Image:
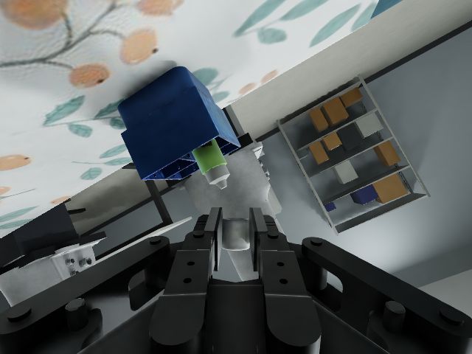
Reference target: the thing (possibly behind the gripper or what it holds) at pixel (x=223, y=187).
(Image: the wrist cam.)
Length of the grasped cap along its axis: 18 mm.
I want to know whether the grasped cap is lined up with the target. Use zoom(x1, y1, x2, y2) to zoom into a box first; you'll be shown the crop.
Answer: zoom(190, 170, 290, 270)
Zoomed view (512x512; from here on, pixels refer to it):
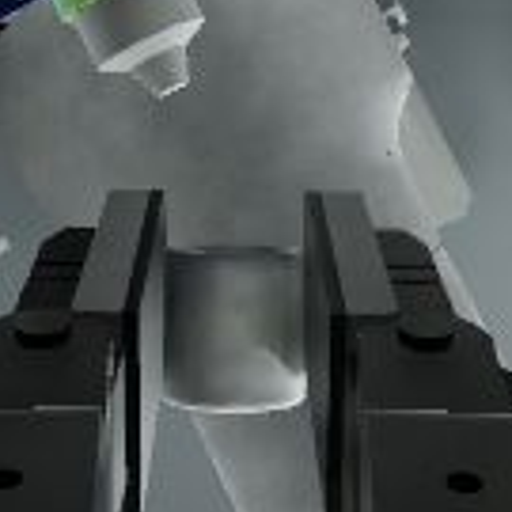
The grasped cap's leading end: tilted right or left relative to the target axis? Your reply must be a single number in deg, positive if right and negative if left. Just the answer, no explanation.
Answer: 27
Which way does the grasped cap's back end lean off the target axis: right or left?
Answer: left
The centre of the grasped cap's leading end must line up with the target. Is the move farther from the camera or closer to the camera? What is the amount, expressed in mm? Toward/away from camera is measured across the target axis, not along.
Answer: Unclear from this view: somewhere between 7 mm closer and 17 mm farther. I'd look again from closer, or from another side.
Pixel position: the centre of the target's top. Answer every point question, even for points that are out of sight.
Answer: (172, 89)
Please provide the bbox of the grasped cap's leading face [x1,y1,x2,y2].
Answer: [162, 244, 305, 253]
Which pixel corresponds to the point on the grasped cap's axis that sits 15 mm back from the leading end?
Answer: (232, 372)
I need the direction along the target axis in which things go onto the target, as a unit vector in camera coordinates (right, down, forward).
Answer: [-0.44, -0.89, 0.10]
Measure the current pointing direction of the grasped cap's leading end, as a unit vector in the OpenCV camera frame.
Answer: [0.01, -0.99, 0.11]
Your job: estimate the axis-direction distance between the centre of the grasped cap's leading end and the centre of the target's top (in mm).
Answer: 21 mm
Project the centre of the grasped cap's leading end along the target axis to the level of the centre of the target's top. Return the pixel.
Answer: (158, 94)
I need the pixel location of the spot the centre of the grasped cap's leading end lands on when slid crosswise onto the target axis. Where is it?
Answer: (246, 241)
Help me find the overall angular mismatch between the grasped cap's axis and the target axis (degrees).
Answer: 27°
